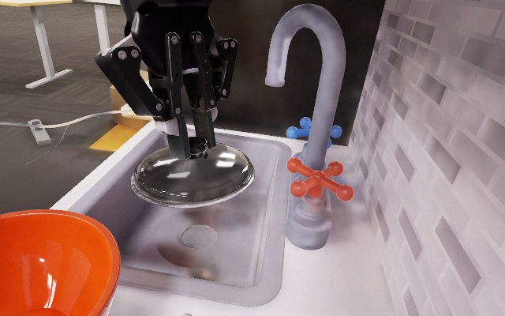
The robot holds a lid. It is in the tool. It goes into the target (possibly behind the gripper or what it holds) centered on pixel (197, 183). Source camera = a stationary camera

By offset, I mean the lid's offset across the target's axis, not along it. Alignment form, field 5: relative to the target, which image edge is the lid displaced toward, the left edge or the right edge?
Left edge
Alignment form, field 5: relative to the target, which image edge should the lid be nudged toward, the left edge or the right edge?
Right edge
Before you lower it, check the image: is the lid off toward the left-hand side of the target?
Yes
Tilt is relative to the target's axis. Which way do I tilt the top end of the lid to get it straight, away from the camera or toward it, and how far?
Toward the camera, 4 degrees
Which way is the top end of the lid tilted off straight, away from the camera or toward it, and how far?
Away from the camera, 4 degrees
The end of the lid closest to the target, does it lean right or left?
It leans right.
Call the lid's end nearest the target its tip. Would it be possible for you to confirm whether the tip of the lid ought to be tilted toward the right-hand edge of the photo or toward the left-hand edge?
It ought to be tilted toward the left-hand edge.
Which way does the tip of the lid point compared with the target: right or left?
Right
